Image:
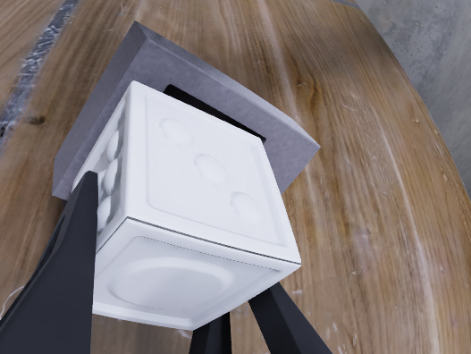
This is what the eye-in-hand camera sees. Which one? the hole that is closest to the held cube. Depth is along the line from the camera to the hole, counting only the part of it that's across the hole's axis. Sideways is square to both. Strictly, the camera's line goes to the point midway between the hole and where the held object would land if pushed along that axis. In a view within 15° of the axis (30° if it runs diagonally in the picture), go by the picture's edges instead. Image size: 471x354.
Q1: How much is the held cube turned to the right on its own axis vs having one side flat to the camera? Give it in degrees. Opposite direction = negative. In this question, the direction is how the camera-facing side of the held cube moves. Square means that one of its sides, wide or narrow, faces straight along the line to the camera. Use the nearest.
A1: 32.6
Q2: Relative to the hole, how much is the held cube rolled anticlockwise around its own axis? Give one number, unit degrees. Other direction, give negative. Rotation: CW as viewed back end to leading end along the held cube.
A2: 5.2
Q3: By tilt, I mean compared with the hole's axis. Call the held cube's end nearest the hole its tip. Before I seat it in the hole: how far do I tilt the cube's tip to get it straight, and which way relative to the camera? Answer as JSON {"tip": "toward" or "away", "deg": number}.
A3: {"tip": "away", "deg": 5.3}
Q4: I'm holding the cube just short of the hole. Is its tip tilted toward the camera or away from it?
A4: Toward the camera.
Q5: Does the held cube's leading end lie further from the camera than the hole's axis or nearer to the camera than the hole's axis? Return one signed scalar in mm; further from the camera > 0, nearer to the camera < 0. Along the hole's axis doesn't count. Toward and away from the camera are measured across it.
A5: -14
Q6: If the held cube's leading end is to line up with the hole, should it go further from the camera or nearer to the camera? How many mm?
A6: further, 14 mm
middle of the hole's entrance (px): [185, 164]
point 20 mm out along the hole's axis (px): [199, 195]
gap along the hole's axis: 10 mm
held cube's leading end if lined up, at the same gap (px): [191, 178]
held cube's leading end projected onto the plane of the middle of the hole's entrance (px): [158, 147]
